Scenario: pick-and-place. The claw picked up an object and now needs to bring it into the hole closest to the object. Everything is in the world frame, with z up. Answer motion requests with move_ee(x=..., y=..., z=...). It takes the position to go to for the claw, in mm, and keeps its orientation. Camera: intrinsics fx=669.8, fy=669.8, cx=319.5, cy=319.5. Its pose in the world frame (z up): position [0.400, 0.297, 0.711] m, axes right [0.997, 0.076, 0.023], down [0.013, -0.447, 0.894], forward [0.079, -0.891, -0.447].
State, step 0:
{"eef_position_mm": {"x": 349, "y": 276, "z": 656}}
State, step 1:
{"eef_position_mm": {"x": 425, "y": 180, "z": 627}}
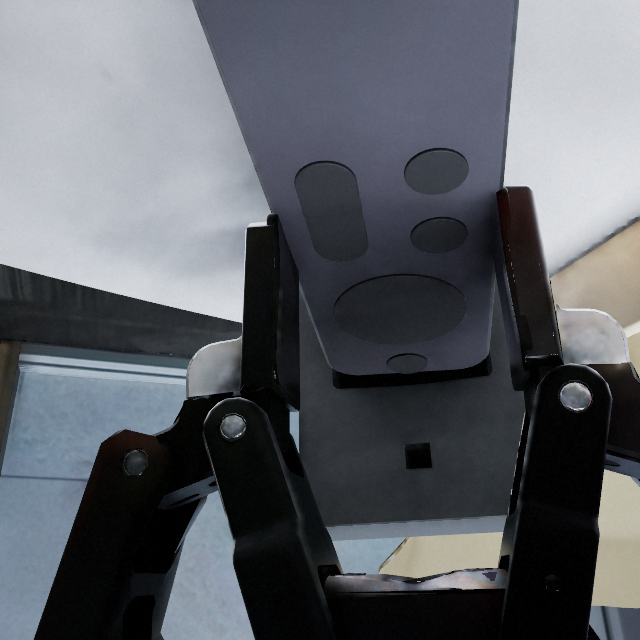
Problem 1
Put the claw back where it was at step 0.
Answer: move_ee(x=349, y=276, z=656)
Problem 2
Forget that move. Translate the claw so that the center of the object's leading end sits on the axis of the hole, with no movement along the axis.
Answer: move_ee(x=425, y=180, z=628)
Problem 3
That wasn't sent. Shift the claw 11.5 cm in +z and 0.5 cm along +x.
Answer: move_ee(x=430, y=180, z=742)
